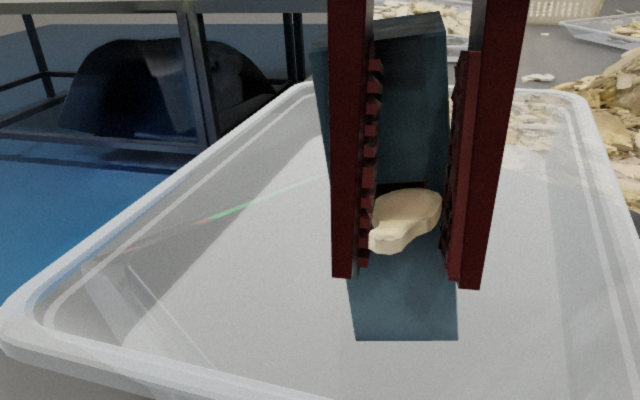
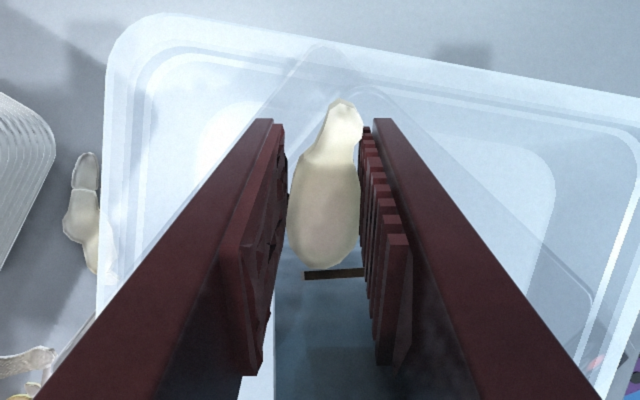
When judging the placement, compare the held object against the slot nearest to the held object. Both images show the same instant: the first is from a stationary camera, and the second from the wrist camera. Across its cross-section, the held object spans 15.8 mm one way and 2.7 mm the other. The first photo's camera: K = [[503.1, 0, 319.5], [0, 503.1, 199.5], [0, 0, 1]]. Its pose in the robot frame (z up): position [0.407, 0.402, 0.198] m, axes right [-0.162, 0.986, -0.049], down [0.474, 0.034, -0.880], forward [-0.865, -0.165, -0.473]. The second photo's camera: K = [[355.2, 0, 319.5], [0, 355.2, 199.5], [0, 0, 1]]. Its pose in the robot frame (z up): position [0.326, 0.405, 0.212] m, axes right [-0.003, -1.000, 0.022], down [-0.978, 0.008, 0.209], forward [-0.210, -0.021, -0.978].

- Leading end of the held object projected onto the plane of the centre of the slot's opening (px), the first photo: [410, 188]

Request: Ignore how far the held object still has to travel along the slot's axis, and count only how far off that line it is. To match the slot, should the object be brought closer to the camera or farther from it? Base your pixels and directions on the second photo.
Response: Farther

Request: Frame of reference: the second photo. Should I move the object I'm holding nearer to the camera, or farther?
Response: I should move it farther.
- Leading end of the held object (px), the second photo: [319, 265]

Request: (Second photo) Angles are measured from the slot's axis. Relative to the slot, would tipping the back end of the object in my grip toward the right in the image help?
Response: No

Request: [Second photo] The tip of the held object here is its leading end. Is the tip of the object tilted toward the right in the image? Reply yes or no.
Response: no
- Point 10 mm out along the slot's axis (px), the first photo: [386, 211]
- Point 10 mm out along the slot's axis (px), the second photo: [344, 229]
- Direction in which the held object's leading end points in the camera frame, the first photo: [0.28, -0.30, 0.91]
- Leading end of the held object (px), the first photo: [410, 193]

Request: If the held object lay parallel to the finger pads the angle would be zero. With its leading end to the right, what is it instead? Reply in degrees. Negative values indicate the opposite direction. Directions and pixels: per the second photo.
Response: -7
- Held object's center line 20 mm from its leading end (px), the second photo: [331, 178]
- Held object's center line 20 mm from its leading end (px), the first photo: [399, 220]
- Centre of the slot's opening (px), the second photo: [344, 273]
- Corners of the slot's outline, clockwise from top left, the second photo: [302, 271], [380, 266], [387, 275], [304, 280]
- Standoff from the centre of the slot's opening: 2.3 mm
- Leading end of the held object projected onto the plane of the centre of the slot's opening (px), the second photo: [319, 275]
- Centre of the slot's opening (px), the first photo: [388, 192]
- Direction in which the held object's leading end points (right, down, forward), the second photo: [-0.12, 0.92, 0.38]

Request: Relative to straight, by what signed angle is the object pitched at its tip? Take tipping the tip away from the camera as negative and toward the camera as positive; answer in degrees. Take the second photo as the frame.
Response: -10°

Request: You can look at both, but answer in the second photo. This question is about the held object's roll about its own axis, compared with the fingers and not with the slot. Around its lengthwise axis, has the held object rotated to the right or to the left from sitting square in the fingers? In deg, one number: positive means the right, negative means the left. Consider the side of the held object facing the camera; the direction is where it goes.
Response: 10
